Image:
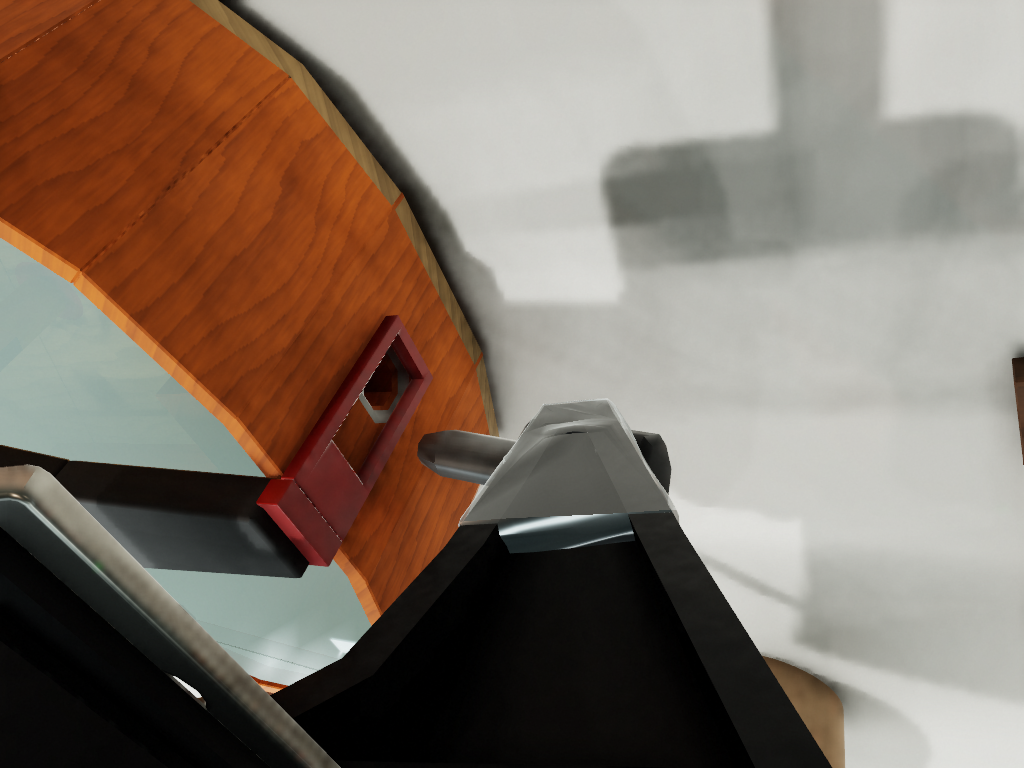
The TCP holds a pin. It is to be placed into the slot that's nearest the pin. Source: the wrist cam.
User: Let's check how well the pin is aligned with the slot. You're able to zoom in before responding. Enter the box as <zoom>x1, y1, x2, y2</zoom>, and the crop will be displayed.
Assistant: <zoom>160, 280, 540, 660</zoom>
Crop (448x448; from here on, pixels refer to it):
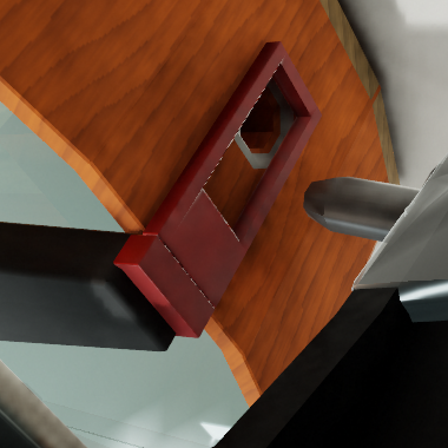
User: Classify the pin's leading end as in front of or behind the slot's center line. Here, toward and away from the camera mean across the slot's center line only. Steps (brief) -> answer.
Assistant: Leading end at (312, 198), slot at (260, 150)
Gap along the axis ≈ 4.8 mm
Pushed straight in, it lands at (286, 198)
Its miss has a component of 25.9 px away from the viewer
Scale that way ≈ 4.01 px/mm
Offset = 25.9 / 4.01 = 6.5 mm
Answer: Behind
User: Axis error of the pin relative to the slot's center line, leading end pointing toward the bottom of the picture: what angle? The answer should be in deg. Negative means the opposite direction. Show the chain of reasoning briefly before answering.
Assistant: Leading end at (312, 198)
10 mm back along its center line: (368, 209)
If it were straight, that would be at (369, 198)
The difference has a component of 10.4 px toward the bottom of the picture
At about 6.87 px/mm, that's 10.4 / 6.87 = 1.5 mm
Its rear end leans asin(1.5 / 10) = 9° that way, so its leading end points toward the top of the picture
Answer: -9
